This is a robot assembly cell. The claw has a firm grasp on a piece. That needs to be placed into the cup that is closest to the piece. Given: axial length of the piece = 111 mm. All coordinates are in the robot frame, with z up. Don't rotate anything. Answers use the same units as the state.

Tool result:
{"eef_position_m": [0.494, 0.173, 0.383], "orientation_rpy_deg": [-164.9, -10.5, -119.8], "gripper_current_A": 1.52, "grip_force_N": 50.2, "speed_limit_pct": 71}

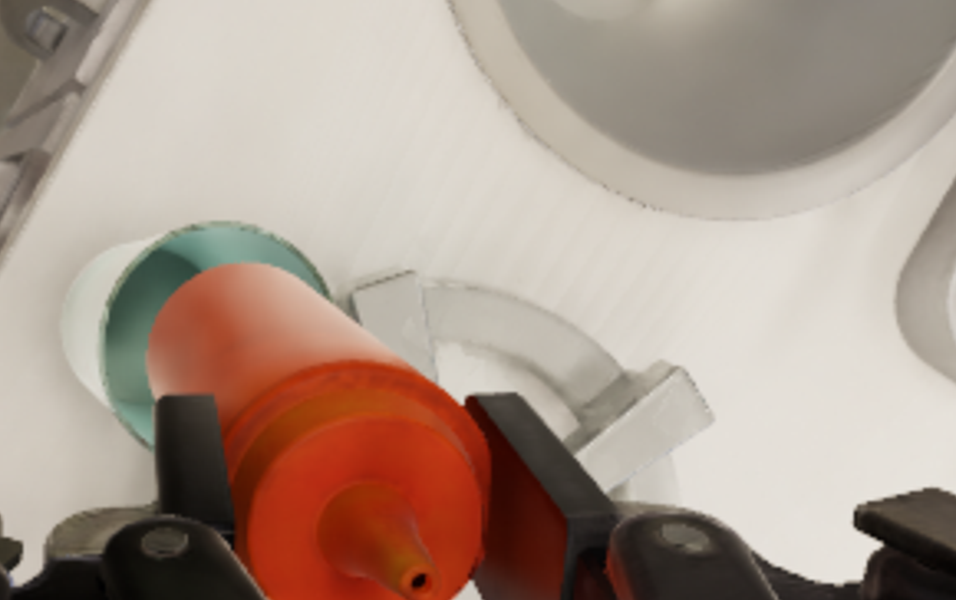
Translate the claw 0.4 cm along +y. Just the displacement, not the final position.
[0.000, 0.004, 0.000]
